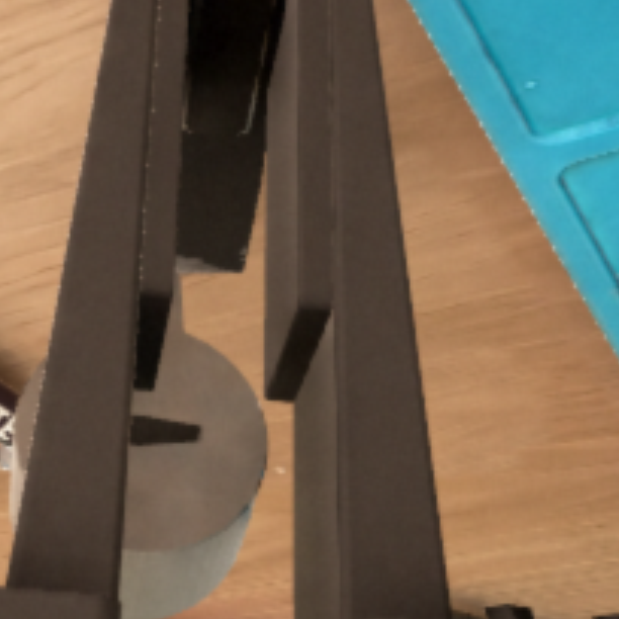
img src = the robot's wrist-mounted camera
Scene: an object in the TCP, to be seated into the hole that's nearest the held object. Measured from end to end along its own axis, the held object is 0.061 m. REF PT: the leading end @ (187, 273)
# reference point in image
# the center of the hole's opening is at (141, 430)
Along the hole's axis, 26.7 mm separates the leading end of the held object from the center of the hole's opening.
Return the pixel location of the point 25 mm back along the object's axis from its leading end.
(207, 166)
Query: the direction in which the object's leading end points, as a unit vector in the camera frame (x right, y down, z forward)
[-0.06, 0.63, 0.78]
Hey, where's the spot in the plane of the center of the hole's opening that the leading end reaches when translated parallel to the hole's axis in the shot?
(167, 374)
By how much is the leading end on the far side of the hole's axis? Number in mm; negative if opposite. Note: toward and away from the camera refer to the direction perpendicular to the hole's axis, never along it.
+10.1
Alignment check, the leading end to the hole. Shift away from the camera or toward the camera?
Toward
